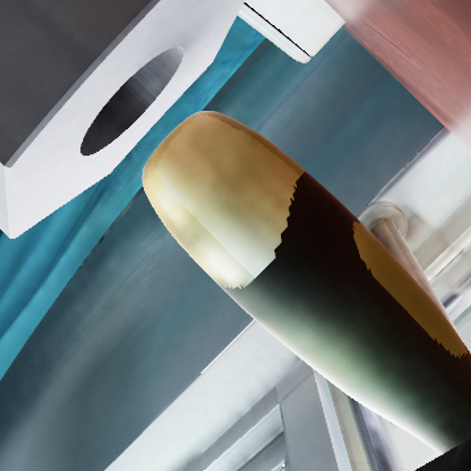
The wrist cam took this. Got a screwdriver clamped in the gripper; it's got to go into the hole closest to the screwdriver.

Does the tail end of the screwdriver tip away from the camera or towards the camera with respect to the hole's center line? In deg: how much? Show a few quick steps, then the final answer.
If it were straight, the screwdriver would be seen about 80° from end-on
It's seen about 81° from end-on
Its tail end leans 81 - 80 = 1° away from the camera, so its leading end points towards the camera
Answer: away, 1°
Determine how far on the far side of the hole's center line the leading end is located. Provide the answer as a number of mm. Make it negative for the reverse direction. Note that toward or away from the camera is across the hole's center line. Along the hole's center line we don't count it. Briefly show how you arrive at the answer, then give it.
Leading end at [166, 137], hole at [132, 102]
Gap along the axis ≈ 6.3 mm
Pushed straight in, it lands at [135, 108]
Its miss has a component of 6.0 px away from the camera
Scale that way ≈ 1.63 px/mm
Offset = 6.0 / 1.63 = 3.7 mm
Answer: 3.7
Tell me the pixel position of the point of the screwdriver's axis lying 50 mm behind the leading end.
[415, 369]
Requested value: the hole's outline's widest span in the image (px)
147 px
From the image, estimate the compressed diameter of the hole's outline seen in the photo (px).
34 px
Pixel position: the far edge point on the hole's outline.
[143, 112]
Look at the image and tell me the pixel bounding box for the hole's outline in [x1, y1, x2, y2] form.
[80, 46, 183, 156]
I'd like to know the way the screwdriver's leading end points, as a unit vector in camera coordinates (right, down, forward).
[-0.73, -0.68, -0.10]
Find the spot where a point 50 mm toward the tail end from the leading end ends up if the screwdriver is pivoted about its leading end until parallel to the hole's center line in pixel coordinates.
[416, 371]
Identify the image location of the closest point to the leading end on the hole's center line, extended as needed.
[164, 132]
